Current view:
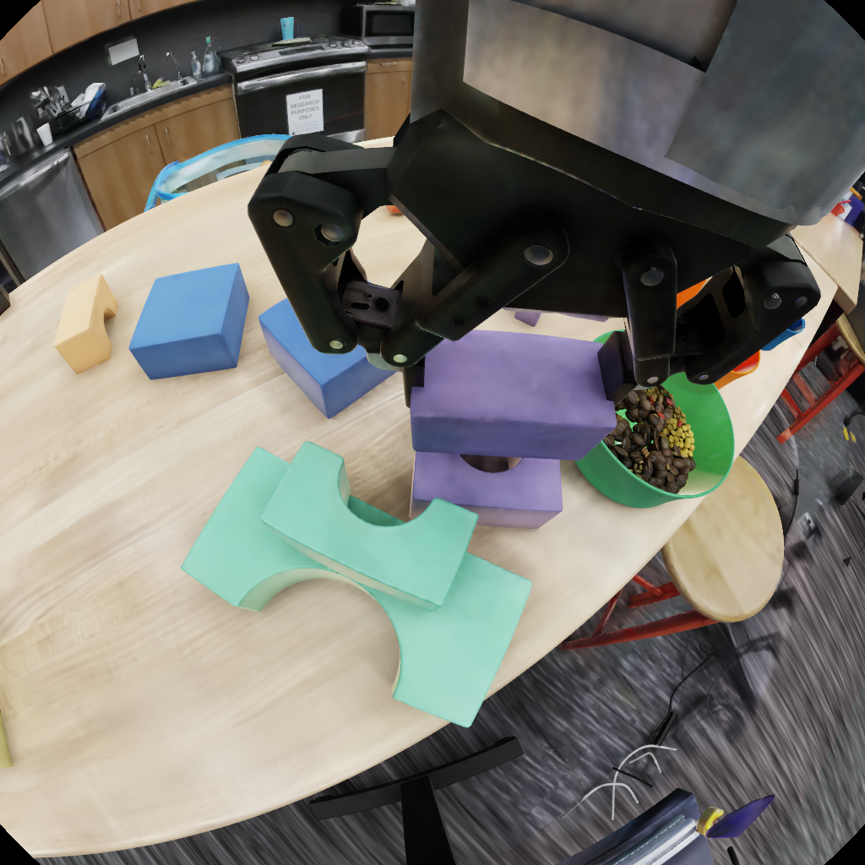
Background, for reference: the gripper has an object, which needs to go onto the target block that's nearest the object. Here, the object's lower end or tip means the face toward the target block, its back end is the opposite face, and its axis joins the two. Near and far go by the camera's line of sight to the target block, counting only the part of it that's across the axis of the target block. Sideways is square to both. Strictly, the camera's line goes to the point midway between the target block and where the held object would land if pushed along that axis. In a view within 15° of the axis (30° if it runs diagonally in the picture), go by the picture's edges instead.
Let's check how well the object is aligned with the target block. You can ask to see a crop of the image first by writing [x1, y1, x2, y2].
[350, 320, 630, 600]
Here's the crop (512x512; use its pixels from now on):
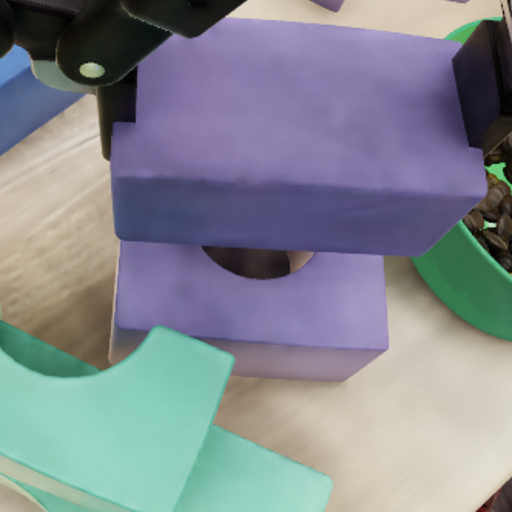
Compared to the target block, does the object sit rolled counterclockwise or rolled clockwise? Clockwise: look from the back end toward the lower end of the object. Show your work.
Across its lower end, its midline runs from (119, 167) to (419, 186)
Matched to the target block, that would run from (119, 163) to (419, 190)
So it's rolled about 2° counterclockwise
Final answer: Counterclockwise
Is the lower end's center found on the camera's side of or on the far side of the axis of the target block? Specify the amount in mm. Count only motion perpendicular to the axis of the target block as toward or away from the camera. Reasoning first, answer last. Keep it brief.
Lower end at (274, 176), target block at (257, 215)
Gap along the axis ≈ 29.9 mm
Pushed straight on, it lands at (249, 231)
Its miss has a component of 18.3 px towards the camera
Scale that way ≈ 3.05 px/mm
Offset = 18.3 / 3.05 = 6.0 mm
Final answer: Camera's side, 6.0 mm
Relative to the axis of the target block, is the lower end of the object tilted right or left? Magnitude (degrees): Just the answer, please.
0°
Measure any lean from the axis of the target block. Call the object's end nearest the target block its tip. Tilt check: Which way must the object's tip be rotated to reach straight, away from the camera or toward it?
The tip must be rotated 6° toward the camera.
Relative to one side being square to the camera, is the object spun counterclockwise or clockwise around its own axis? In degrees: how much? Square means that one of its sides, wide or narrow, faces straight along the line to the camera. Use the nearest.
Counterclockwise, 23°
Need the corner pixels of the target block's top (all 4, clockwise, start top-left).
(134, 92), (371, 122), (391, 352), (111, 330)
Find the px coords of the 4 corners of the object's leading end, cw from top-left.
(124, 99), (411, 120), (425, 258), (113, 242)
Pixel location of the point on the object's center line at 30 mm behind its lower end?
(301, 116)
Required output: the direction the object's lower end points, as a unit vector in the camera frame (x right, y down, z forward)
[-0.04, 0.39, 0.92]
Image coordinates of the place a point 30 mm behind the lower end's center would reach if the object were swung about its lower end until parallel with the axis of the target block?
(307, 104)
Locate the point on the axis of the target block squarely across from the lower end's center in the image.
(283, 159)
